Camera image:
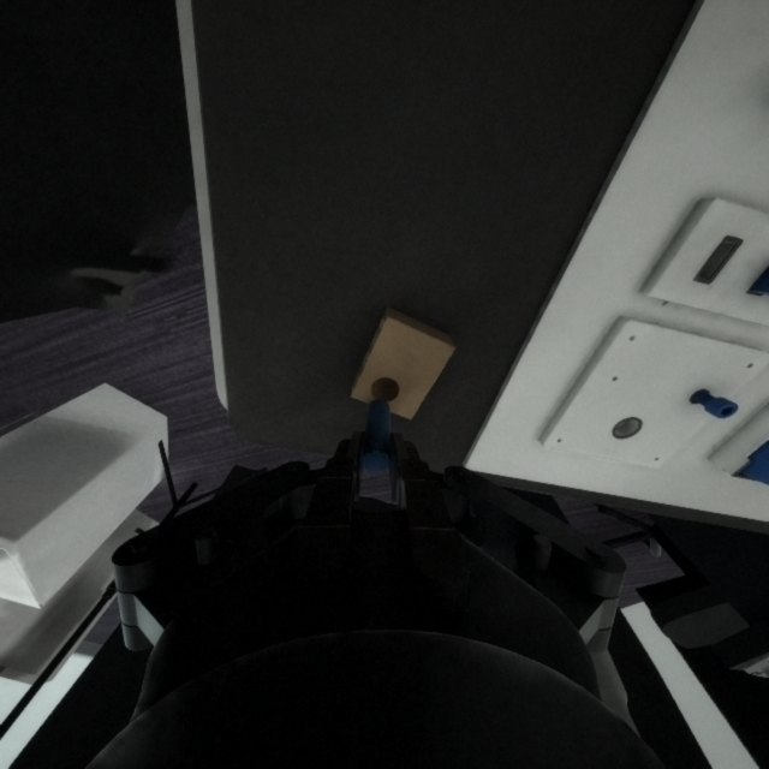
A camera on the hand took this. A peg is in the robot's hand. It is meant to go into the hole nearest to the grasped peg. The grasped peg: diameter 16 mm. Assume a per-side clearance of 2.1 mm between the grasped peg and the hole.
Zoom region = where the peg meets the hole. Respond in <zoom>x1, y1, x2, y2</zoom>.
<zoom>310, 340, 450, 480</zoom>
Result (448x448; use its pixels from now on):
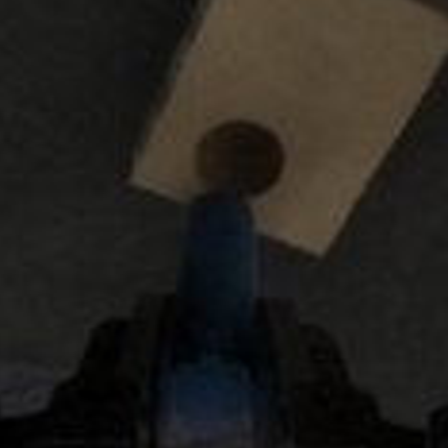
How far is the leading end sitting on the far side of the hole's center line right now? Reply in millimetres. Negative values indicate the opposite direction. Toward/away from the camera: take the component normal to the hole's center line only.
12
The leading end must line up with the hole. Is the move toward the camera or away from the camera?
Toward
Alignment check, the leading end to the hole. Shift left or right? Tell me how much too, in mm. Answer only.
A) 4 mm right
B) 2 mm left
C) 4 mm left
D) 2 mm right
A
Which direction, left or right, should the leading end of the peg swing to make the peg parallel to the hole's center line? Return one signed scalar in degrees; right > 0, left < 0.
1
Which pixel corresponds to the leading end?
(219, 218)
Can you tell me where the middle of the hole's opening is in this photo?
(239, 160)
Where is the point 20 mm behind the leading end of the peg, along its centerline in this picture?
(216, 278)
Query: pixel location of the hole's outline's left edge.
(193, 158)
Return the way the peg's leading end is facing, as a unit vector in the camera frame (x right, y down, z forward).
[0.01, -0.52, 0.86]
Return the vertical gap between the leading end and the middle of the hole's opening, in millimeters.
5 mm
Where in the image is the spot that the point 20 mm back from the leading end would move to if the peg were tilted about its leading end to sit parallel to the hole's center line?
(215, 275)
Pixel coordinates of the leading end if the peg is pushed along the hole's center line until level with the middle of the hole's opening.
(219, 206)
